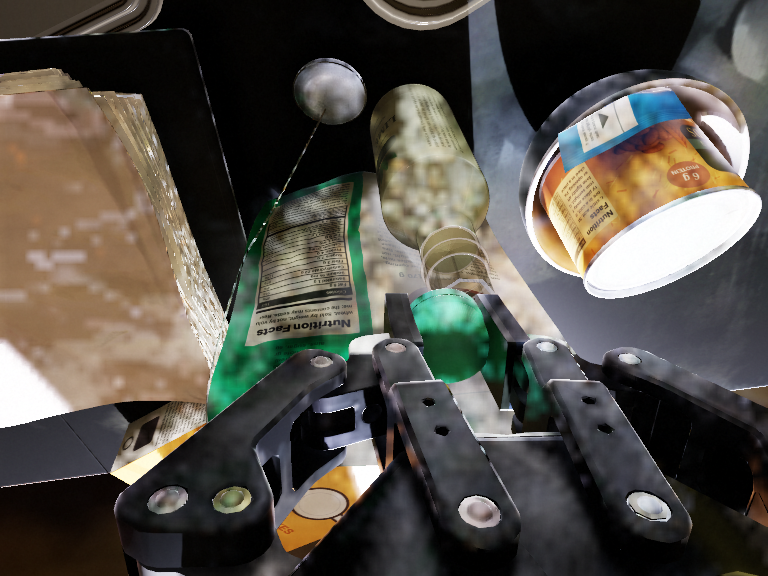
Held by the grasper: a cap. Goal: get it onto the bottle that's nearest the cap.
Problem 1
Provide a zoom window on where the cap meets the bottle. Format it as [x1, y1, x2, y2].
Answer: [320, 190, 540, 410]
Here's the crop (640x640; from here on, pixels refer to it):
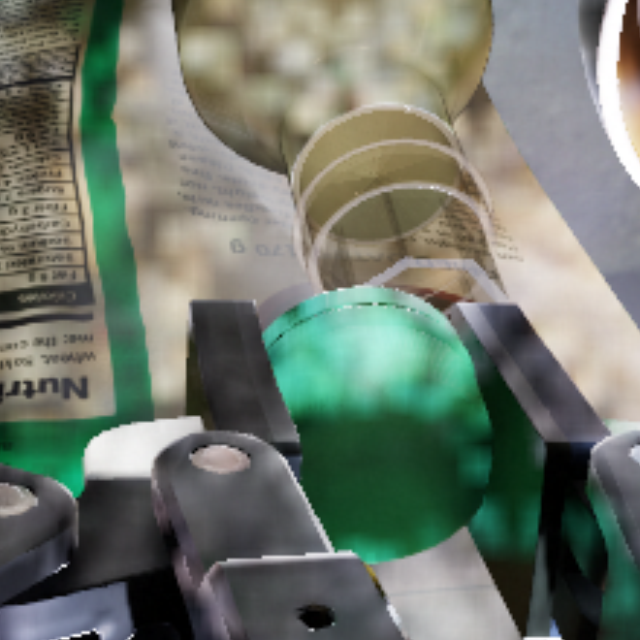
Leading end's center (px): [353, 377]
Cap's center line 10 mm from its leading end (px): [368, 433]
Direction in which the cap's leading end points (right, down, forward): [-0.06, -0.56, 0.83]
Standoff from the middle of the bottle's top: 9.5 mm
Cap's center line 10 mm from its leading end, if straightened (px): [369, 439]
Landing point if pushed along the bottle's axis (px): [340, 322]
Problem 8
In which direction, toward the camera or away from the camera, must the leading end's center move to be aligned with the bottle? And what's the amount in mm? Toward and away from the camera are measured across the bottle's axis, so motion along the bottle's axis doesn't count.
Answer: Away, 3.5 mm
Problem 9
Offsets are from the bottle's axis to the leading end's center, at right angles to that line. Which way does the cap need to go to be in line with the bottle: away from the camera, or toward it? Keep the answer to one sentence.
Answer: It needs to go away from the camera.
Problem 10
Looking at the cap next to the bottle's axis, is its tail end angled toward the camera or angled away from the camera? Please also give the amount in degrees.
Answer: Toward, 5 degrees
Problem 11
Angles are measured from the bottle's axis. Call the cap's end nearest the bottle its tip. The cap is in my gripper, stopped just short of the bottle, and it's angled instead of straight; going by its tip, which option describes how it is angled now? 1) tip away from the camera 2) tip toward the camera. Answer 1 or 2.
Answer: 1
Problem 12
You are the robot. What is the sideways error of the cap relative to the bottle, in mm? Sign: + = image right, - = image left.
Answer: -9.2 mm
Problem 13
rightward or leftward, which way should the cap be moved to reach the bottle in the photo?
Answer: rightward
